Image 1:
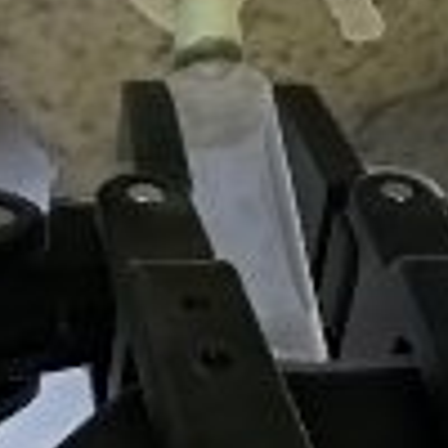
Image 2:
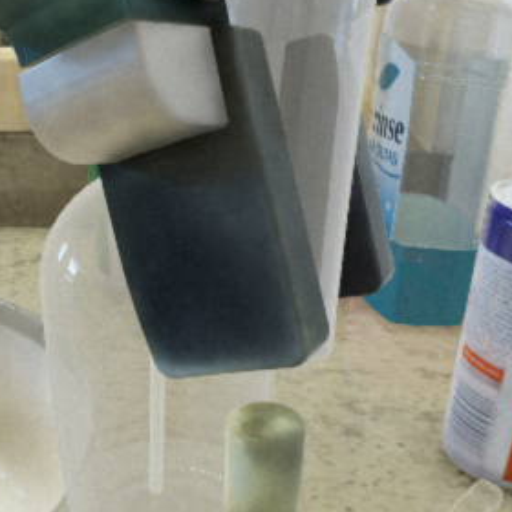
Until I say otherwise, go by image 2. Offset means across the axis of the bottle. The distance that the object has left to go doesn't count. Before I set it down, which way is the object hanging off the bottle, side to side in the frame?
Left
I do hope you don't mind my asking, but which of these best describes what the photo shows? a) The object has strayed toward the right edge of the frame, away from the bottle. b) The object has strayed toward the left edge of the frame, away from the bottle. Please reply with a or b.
b
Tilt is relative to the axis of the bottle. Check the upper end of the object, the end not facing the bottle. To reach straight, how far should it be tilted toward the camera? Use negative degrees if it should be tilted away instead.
4°
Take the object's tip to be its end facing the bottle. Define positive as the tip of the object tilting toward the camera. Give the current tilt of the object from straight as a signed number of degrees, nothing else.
4
